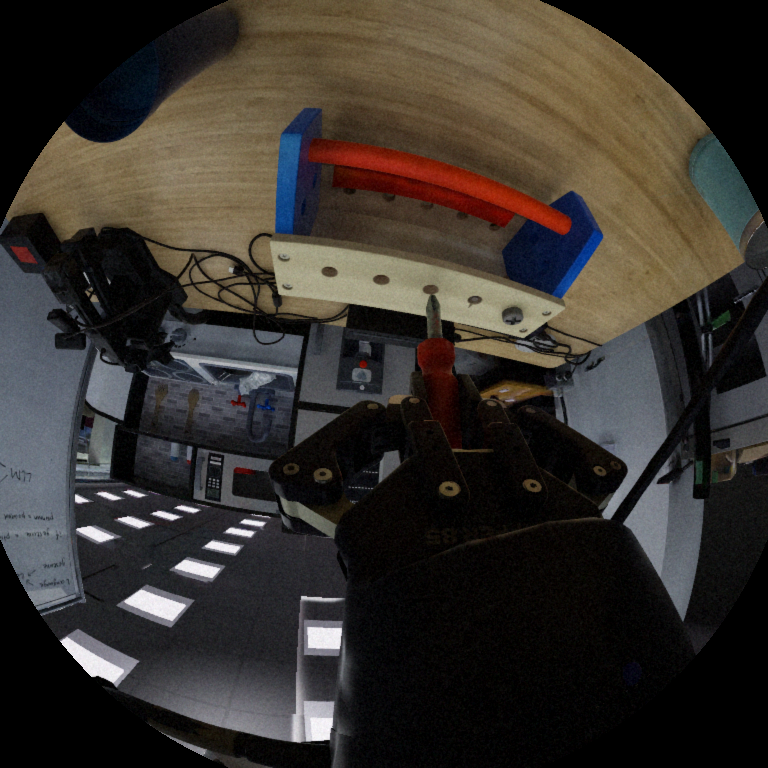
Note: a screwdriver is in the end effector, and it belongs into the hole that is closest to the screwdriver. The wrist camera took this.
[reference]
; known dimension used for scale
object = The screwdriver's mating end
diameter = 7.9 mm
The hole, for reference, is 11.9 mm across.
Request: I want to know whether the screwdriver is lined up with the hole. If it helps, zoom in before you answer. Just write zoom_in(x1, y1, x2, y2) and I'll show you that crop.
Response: zoom_in(390, 270, 490, 370)
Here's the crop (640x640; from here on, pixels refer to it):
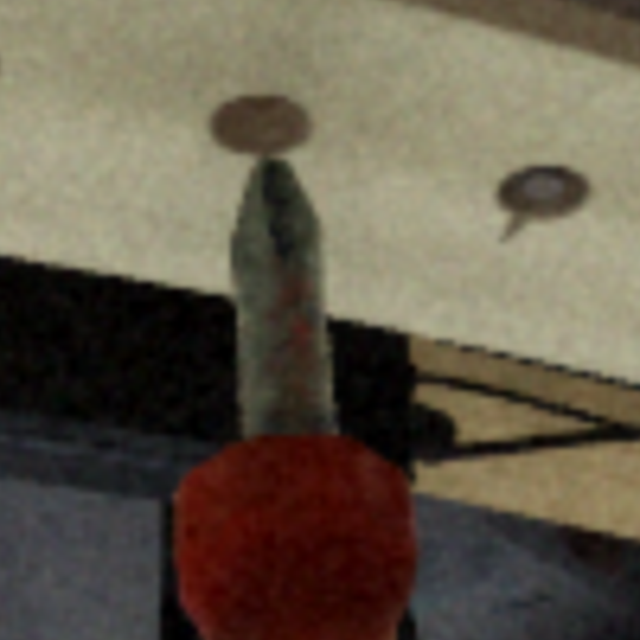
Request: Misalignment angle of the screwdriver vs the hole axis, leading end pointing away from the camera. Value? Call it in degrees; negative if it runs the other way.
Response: 13
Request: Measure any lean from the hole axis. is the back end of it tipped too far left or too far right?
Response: right
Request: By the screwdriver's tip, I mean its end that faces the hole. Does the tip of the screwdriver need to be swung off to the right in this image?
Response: Yes.
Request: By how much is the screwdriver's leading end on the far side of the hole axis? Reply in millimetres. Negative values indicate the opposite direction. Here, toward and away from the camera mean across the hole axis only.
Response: -3.8
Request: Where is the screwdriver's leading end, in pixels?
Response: (270, 167)
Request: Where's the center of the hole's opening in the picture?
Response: (260, 127)
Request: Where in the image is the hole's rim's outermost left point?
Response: (211, 127)
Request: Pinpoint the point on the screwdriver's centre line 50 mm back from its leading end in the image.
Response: (292, 491)
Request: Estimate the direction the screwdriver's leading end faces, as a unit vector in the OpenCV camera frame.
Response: [0.06, -0.86, 0.50]
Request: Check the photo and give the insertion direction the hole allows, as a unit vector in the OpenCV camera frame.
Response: [0.06, -0.95, 0.30]
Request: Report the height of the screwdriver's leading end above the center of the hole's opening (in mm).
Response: 9.0 mm
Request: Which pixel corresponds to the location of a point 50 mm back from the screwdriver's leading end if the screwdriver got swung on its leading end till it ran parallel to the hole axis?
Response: (275, 544)
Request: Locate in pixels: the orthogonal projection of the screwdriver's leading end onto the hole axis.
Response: (261, 185)
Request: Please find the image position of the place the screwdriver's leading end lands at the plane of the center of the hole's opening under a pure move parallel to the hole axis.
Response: (268, 108)
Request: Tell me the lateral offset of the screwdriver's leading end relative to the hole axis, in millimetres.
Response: 3.9 mm
